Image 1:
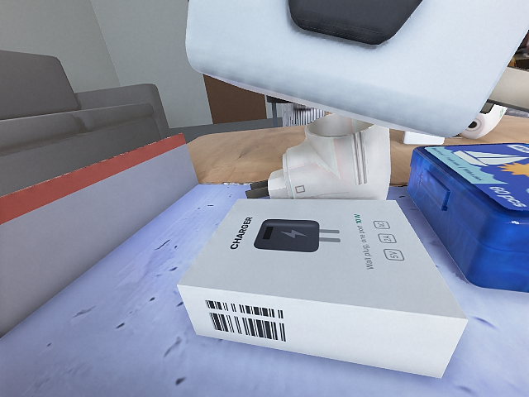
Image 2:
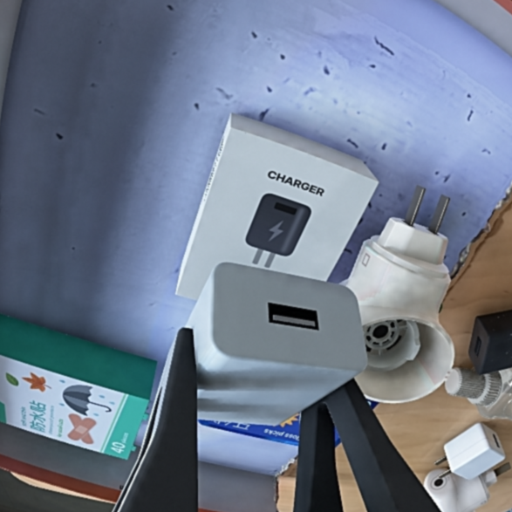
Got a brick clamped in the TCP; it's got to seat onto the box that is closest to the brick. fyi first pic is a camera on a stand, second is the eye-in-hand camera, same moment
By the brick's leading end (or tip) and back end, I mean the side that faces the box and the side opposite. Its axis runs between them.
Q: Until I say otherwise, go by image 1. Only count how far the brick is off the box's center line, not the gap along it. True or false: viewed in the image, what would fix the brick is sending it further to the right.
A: False

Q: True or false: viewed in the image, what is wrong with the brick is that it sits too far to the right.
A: True

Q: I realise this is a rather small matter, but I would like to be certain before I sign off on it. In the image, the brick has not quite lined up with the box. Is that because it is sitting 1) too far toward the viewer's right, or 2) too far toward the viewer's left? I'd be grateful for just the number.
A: 1

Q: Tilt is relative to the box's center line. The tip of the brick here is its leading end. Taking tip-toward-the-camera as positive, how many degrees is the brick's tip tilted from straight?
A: 7 degrees

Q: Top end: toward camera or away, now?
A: away

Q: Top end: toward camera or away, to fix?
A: toward

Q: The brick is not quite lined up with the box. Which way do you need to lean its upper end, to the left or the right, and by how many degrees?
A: To the left, 19°

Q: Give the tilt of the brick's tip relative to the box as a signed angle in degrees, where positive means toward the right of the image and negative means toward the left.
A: -19°

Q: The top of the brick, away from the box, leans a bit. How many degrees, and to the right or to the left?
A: 19° to the right

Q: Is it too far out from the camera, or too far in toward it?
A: Too far in toward the camera, 6.9 mm.

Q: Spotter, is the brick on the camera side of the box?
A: Yes

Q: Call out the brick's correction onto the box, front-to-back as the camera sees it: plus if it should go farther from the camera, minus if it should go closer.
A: +6.9 mm
